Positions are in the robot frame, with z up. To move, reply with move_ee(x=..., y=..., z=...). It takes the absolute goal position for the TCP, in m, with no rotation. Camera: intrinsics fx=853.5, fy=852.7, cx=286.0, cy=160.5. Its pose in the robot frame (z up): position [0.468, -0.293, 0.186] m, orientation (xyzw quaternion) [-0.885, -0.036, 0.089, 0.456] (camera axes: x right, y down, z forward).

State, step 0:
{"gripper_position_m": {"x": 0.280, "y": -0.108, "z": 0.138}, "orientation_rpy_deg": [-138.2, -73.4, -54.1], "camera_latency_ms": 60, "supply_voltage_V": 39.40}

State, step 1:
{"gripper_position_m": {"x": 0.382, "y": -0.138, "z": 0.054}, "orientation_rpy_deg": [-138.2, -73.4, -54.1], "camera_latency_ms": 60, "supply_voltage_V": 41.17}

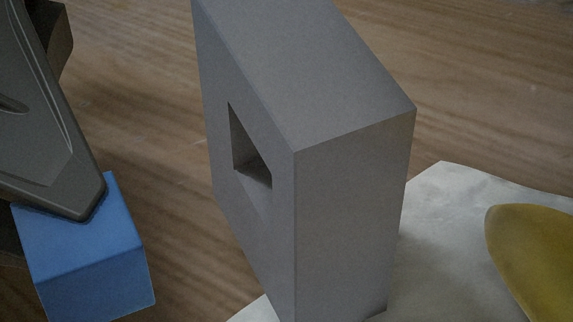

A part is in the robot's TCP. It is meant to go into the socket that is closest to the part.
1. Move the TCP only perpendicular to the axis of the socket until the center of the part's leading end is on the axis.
move_ee(x=0.380, y=-0.135, z=0.058)
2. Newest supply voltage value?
41.17 V
